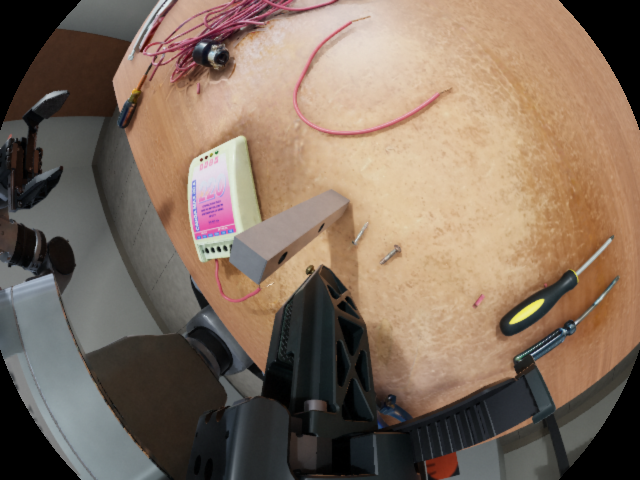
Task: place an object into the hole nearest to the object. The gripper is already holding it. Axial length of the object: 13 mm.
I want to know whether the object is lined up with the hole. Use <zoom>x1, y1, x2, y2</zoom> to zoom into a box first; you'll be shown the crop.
<zoom>240, 220, 340, 320</zoom>
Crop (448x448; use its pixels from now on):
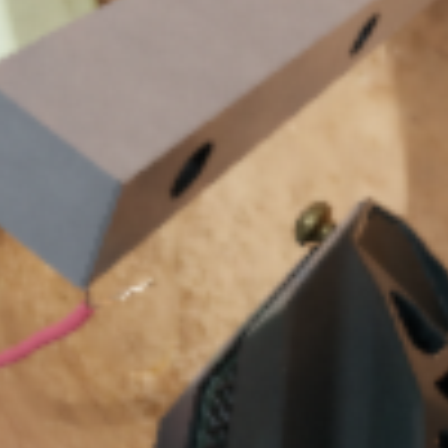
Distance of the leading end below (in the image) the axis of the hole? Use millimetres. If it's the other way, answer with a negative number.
-2.9
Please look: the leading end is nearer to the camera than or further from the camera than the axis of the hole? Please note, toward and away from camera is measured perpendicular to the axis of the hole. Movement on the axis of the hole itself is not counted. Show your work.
Leading end at (301, 215), hole at (192, 170)
Gap along the axis ≈ 11.7 mm
Pushed straight in, it lands at (218, 156)
Its miss has a component of 13.9 px further from the camera
Scale that way ≈ 2.21 px/mm
Offset = 13.9 / 2.21 = 6.3 mm
Final answer: Further
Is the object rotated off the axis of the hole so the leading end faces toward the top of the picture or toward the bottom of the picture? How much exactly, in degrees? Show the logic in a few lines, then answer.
Leading end at (301, 215)
10 mm back along its center line: (373, 267)
If it were straight, that would be at (374, 265)
The difference has a component of 2.4 px toward the bottom of the picture
At about 8.99 px/mm, that's 2.4 / 8.99 = 0.3 mm
Its back end leans asin(0.3 / 10) = 2° that way, so its leading end points toward the top of the picture
Final answer: Up, 2°
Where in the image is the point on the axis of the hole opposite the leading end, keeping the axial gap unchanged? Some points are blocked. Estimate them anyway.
(279, 231)
